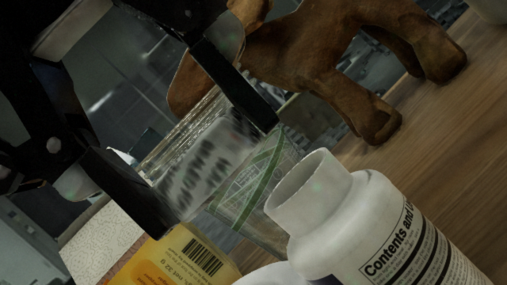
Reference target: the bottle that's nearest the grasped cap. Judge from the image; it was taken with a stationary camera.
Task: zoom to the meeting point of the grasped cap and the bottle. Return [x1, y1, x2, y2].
[150, 75, 360, 285]
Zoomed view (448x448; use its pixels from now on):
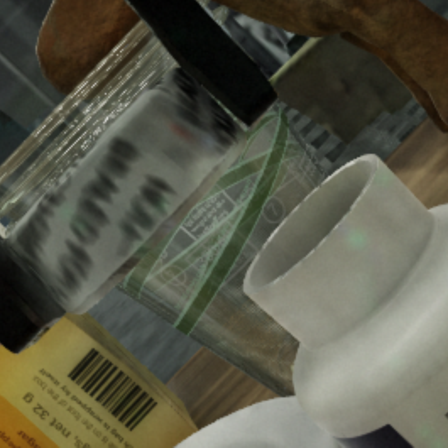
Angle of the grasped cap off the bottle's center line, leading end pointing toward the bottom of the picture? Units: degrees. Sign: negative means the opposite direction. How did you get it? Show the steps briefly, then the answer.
Leading end at (164, 228)
10 mm back along its center line: (118, 183)
If it were straight, that would be at (118, 184)
The difference has a component of 1.0 px toward the top of the picture
At about 6.46 px/mm, that's 1.0 / 6.46 = 0.2 mm
Its tail end leans asin(0.2 / 10) = 1° that way, so its leading end points toward the bottom of the picture
=> 1
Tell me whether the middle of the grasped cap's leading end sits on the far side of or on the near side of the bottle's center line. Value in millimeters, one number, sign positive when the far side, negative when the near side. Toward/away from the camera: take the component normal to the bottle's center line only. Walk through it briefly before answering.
Leading end at (164, 228), bottle at (308, 222)
Gap along the axis ≈ 17.5 mm
Pushed straight on, it lands at (244, 303)
Its miss has a component of 8.9 px to the near side
Scale that way ≈ 1.45 px/mm
Offset = 8.9 / 1.45 = 6.1 mm
=> -6.1
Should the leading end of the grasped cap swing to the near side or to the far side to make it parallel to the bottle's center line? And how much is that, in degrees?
Far side, 5 degrees
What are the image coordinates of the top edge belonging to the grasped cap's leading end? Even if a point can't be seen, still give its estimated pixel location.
(251, 139)
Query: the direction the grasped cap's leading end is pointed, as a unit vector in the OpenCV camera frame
[0.71, 0.70, 0.03]
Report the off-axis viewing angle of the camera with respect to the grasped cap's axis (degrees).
87 degrees
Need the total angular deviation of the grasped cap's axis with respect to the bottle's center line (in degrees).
5 degrees
